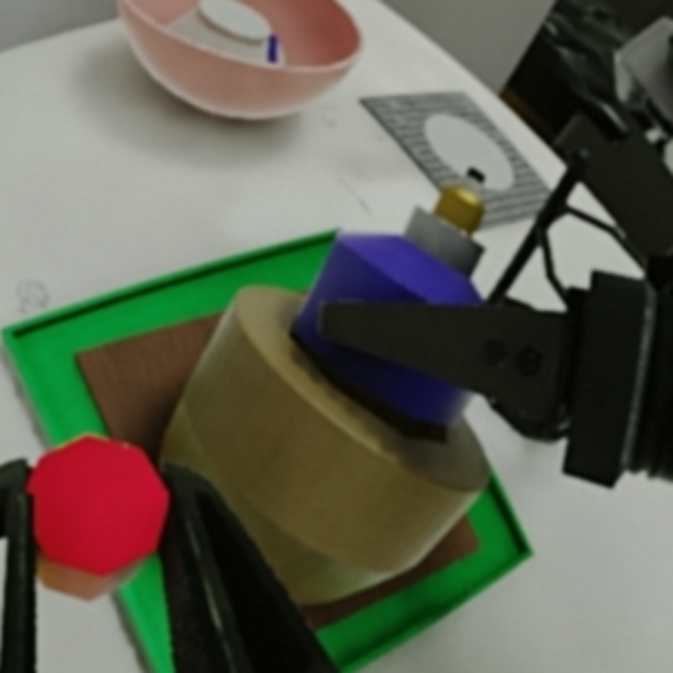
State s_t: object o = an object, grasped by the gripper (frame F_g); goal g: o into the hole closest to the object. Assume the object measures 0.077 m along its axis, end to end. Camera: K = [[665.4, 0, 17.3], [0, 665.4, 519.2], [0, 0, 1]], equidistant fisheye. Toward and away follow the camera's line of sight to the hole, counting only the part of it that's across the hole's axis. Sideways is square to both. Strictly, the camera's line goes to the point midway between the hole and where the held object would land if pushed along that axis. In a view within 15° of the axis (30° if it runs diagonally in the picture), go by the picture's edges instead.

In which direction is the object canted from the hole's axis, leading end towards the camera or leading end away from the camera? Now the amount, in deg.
Towards, 2°
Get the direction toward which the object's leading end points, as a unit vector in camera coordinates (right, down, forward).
[-0.26, 0.72, 0.64]
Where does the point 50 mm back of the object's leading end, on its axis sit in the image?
[444, 240]
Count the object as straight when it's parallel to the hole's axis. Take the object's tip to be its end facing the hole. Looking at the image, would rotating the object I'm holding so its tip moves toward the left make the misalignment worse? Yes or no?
No
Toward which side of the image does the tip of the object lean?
Right
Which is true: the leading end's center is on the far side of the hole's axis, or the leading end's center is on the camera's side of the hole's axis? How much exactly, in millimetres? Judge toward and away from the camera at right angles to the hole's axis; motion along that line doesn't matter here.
Unclear from this view: probably between 6.0 mm to the camera's side and 6.0 mm to the far side. A closer look or another angle would help.
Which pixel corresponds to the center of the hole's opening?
[371, 375]
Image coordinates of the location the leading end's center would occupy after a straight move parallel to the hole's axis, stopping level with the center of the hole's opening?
[370, 374]
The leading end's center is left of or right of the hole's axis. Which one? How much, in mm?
Left, 0.6 mm
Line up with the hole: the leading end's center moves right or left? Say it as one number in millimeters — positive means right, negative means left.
+0.6
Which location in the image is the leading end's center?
[376, 365]
